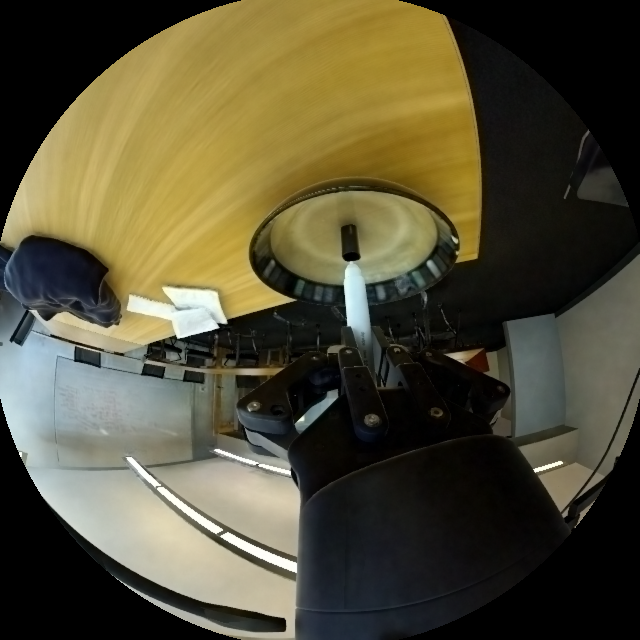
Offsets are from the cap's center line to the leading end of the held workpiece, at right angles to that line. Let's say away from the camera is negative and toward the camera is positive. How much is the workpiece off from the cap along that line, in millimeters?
+4.2 mm
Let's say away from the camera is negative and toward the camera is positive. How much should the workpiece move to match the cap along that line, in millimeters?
-4.2 mm
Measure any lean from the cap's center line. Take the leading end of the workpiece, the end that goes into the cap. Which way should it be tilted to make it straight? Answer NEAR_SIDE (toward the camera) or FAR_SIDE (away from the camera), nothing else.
NEAR_SIDE
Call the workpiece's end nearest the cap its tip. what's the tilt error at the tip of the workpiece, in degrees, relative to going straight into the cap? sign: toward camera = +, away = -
-12°
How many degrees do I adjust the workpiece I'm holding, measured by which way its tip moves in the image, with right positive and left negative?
2°
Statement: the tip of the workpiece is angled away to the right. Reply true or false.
false
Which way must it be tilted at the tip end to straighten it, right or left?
right
